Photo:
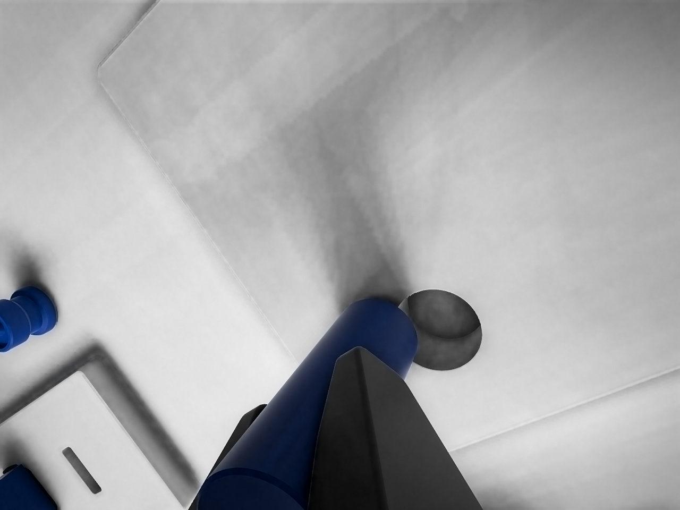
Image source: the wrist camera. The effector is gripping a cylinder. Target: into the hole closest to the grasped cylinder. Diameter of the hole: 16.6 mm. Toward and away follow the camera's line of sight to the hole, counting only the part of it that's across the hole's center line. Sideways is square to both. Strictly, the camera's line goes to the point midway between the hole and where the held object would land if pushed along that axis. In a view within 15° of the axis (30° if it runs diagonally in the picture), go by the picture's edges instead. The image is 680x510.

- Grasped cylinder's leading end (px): (376, 336)
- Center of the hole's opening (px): (436, 331)
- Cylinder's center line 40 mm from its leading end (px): (292, 475)
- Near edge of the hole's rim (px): (454, 294)
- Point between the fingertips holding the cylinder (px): (320, 399)
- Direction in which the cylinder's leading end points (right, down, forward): [0.33, -0.30, 0.90]
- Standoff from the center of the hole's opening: 2.9 mm
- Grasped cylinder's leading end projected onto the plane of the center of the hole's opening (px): (380, 330)

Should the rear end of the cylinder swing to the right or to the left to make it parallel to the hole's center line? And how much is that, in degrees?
0°

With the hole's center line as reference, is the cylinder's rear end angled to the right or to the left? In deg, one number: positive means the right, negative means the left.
0

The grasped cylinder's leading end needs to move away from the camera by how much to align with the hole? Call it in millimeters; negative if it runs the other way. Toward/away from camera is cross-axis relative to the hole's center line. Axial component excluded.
-5.2
